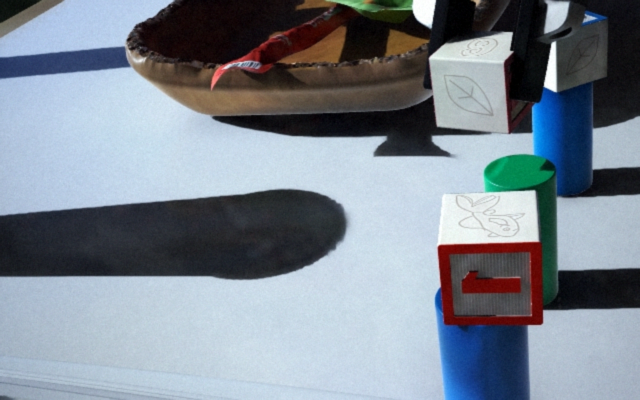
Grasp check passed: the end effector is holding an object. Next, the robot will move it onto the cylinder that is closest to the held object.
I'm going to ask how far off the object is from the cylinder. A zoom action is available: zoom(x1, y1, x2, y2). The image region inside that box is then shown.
zoom(420, 0, 620, 200)
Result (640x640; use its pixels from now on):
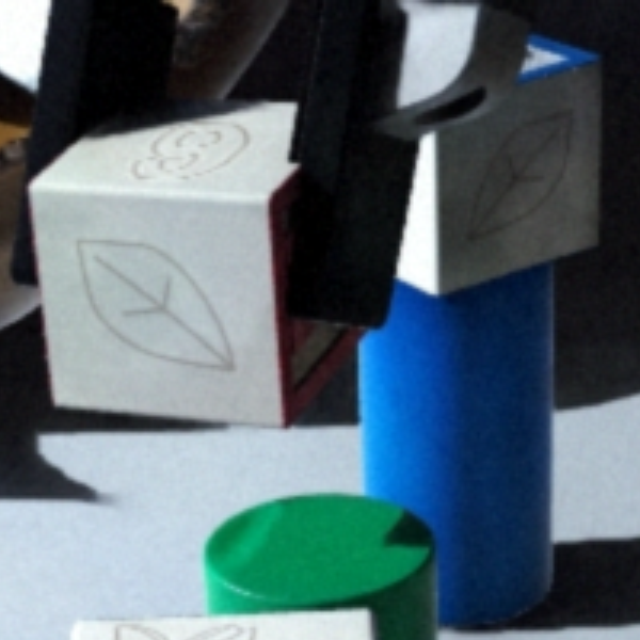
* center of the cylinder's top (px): (318, 544)
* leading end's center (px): (214, 369)
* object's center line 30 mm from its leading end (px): (196, 143)
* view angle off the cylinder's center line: 62°
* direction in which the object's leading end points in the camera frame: [0.17, 0.85, 0.49]
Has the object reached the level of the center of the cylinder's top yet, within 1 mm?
no
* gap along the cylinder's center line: 22.1 mm
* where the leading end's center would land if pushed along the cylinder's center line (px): (221, 525)
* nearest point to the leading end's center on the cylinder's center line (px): (314, 385)
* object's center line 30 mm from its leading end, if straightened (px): (202, 140)
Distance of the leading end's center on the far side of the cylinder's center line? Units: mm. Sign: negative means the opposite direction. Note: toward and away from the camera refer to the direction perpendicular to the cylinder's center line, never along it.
6.4
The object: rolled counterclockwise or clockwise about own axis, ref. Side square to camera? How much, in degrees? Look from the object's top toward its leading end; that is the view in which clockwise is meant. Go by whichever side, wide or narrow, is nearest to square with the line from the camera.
clockwise, 24°
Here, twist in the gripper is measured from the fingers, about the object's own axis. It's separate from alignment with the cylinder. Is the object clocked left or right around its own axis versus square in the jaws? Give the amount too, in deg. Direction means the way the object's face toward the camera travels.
right, 5°
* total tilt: 2°
